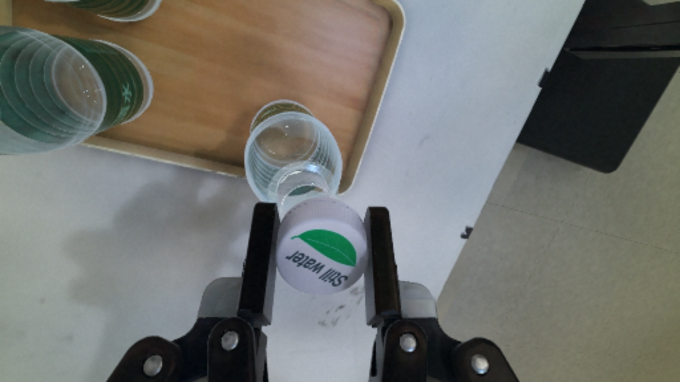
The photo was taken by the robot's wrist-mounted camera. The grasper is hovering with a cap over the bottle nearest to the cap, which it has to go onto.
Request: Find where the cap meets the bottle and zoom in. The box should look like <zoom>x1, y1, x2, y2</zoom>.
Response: <zoom>220, 170, 370, 320</zoom>
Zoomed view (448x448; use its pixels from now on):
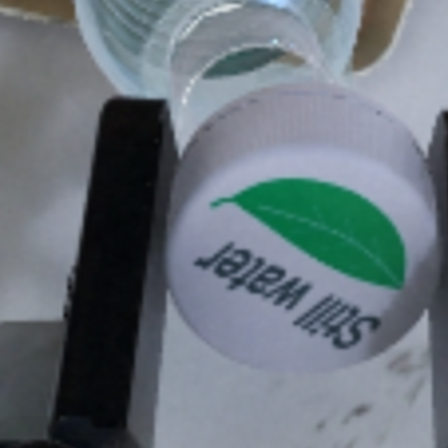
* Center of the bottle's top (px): (260, 117)
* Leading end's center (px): (303, 197)
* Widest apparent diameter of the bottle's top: 172 px
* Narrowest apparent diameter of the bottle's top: 154 px
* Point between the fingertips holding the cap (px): (305, 136)
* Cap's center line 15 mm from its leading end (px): (304, 268)
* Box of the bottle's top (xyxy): [172, 36, 343, 193]
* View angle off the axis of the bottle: 25°
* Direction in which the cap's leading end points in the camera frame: [-0.06, -0.40, 0.91]
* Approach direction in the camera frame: [-0.22, -0.36, 0.91]
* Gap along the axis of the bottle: 22.9 mm
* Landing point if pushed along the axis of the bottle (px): (278, 122)
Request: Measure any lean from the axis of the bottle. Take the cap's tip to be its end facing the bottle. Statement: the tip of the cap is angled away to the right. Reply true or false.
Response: true
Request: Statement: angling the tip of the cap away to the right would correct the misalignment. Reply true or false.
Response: false
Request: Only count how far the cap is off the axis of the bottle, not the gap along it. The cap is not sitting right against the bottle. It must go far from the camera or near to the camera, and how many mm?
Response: Near to the camera, by 1.7 mm.
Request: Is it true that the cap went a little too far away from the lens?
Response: Yes
